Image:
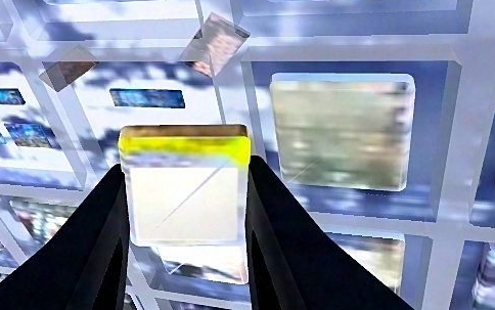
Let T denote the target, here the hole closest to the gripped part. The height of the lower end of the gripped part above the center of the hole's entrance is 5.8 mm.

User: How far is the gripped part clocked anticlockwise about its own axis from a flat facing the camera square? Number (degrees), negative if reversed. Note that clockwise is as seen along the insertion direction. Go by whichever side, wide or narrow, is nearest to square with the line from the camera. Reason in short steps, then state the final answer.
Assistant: Across its leading end, its midline runs from [127, 179] to [246, 179]
Square to the camera, that would run from [127, 177] to [246, 181]
So it's rolled about 3° anticlockwise
Answer: 3
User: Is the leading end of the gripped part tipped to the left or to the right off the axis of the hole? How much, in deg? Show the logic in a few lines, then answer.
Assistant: Leading end at [186, 179]
10 mm back along its center line: [185, 216]
If it were straight, that would be at [176, 220]
The difference has a component of 7.8 px to the right
At about 4.95 px/mm, that's 7.8 / 4.95 = 1.6 mm
Its rear end leans asin(1.6 / 10) = 9° that way, so its leading end points to the left
Answer: Left, 9 degrees
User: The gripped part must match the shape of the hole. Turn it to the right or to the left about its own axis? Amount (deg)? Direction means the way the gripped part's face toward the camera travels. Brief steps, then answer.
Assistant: Across its leading end, its midline runs from [127, 179] to [246, 179]
Matched to the hole, that would run from [128, 185] to [246, 172]
So it's rolled about 8° to the right
Answer: Left, 8 degrees
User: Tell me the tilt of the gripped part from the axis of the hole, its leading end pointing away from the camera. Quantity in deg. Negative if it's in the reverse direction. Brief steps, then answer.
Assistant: If it were straight, the gripped part would be seen about 57° from end-on
It's seen about 46° from end-on
Its rear end leans 57 - 46 = 11° nearer to the camera, so its leading end points further from the camera
Answer: 11
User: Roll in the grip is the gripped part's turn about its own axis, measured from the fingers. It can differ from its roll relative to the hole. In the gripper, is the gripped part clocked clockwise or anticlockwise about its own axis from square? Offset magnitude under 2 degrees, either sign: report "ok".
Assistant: ok
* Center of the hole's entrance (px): [147, 138]
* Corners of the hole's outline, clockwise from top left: [41, 61], [208, 61], [240, 205], [104, 193]
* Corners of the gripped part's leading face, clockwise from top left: [120, 122], [248, 121], [245, 229], [133, 228]
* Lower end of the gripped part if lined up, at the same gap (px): [140, 158]
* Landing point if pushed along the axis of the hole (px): [191, 158]
